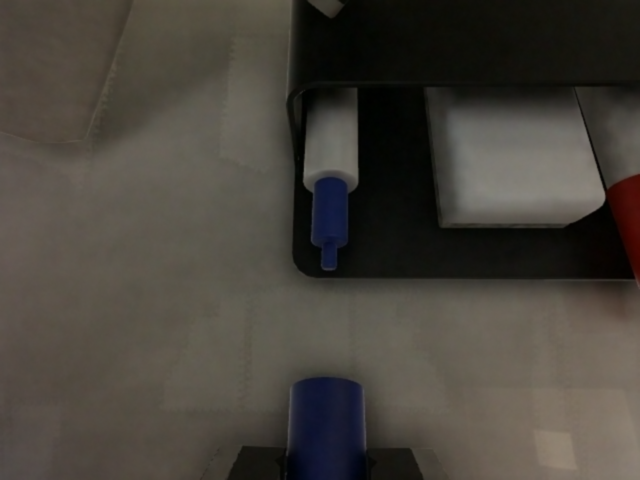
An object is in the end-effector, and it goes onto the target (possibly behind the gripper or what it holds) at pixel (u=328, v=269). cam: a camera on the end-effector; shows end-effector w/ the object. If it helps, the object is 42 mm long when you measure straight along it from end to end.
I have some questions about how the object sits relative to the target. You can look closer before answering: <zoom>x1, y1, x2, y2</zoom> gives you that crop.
<zoom>200, 190, 490, 480</zoom>
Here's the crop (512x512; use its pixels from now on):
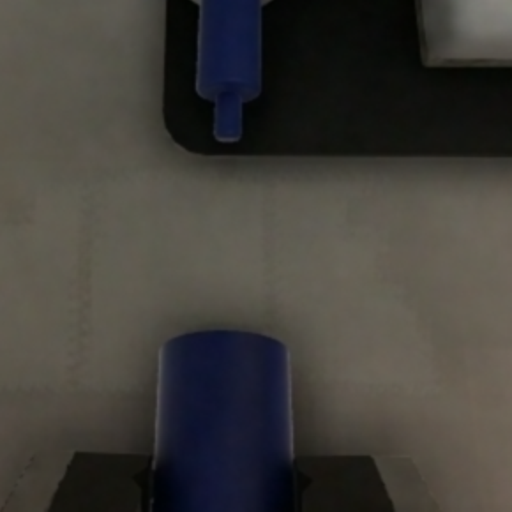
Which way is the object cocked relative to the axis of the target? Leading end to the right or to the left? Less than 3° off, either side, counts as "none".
none
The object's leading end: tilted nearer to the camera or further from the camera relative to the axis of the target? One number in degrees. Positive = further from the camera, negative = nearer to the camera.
22
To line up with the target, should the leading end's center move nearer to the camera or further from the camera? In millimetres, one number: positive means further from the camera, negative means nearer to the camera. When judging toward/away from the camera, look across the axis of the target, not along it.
0
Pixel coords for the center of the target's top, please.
[227, 139]
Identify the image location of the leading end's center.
[224, 353]
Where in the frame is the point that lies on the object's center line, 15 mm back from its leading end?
[223, 473]
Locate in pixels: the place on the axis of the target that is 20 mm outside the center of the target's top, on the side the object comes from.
[227, 265]
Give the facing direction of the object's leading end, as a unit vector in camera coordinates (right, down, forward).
[0.02, -0.75, 0.66]
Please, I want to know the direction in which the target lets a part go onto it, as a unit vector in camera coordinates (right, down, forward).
[0.01, -0.94, 0.34]
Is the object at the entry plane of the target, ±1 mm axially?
No
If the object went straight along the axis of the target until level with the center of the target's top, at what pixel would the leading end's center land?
[225, 139]
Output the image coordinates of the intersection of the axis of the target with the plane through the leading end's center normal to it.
[226, 353]
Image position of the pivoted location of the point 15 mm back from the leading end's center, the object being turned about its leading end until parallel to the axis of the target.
[223, 471]
